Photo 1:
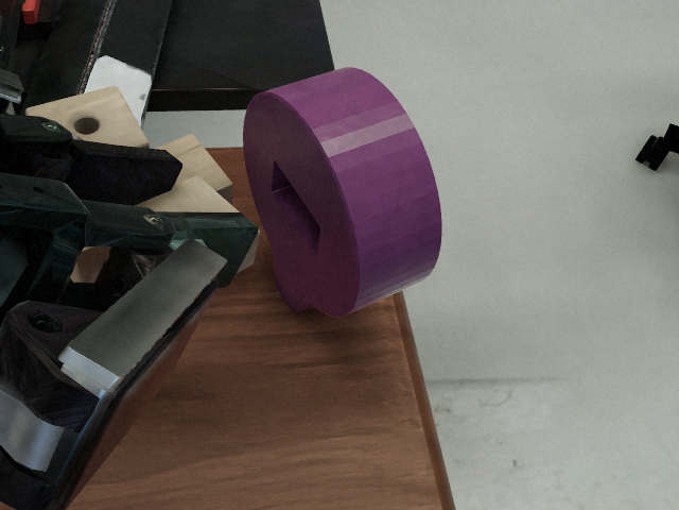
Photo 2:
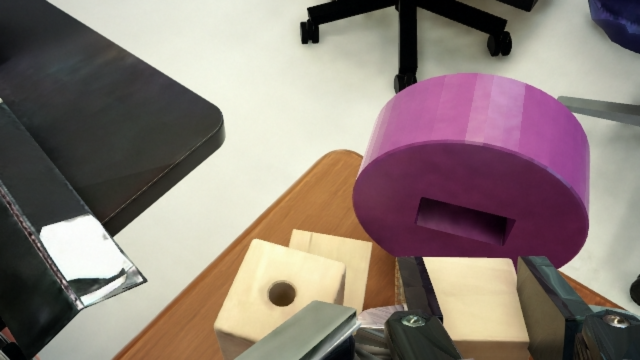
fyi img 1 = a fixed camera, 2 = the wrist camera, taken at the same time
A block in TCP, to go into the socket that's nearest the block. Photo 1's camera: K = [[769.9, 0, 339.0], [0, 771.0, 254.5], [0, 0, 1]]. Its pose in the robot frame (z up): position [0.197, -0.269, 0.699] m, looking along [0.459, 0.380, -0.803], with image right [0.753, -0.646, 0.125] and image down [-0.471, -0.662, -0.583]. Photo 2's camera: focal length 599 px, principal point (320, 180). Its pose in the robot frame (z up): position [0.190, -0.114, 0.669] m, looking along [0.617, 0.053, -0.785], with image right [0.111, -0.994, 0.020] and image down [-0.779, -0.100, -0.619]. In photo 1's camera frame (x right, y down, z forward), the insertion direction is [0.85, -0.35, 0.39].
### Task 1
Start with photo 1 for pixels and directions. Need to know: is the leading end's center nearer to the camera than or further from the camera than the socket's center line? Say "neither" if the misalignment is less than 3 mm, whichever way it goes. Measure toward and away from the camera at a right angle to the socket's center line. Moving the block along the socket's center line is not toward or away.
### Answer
Nearer

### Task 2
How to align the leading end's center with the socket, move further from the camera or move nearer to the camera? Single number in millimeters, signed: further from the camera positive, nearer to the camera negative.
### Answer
6.7

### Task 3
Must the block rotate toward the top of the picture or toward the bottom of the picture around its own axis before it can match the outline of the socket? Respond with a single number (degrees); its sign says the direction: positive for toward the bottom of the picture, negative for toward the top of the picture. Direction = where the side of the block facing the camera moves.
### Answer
3.9

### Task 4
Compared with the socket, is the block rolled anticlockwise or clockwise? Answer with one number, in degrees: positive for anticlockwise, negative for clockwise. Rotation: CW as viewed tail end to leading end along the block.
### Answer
3.9

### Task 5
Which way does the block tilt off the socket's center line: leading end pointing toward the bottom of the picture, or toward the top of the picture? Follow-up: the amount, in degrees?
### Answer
Up, 5.6 degrees

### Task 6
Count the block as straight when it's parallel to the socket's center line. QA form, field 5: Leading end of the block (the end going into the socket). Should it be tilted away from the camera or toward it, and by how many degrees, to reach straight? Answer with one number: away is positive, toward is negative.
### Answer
-16.8°

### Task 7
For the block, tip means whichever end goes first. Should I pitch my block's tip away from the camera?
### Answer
No.

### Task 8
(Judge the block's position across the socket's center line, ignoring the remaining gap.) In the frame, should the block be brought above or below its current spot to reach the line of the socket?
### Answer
Below

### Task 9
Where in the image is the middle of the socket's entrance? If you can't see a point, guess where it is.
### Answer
(294, 208)

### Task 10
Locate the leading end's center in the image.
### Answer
(226, 218)

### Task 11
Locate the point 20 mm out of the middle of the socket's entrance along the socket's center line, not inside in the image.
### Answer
(240, 229)

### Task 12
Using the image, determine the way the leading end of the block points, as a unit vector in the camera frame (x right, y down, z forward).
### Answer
[0.67, -0.41, 0.62]

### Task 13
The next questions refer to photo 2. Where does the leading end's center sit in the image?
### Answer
(457, 272)

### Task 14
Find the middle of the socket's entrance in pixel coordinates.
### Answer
(463, 221)

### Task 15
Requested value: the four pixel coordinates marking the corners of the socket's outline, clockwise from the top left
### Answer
(421, 196), (516, 219), (503, 246), (413, 224)

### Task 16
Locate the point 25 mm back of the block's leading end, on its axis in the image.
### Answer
(470, 343)

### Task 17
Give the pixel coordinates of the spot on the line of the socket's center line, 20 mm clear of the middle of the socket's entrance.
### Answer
(454, 271)

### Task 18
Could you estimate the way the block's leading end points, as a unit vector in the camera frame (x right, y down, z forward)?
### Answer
[0.03, -0.66, 0.75]

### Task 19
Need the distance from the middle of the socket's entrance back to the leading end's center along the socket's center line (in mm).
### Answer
25.0 mm

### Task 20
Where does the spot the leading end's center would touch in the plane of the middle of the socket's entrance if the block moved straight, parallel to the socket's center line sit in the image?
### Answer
(468, 208)

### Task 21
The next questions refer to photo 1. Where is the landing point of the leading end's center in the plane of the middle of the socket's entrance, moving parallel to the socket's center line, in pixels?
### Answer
(297, 193)

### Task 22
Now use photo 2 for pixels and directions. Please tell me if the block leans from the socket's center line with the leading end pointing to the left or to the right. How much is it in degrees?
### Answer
Left, 15.2 degrees

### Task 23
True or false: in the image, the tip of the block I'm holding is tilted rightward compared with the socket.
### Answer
False
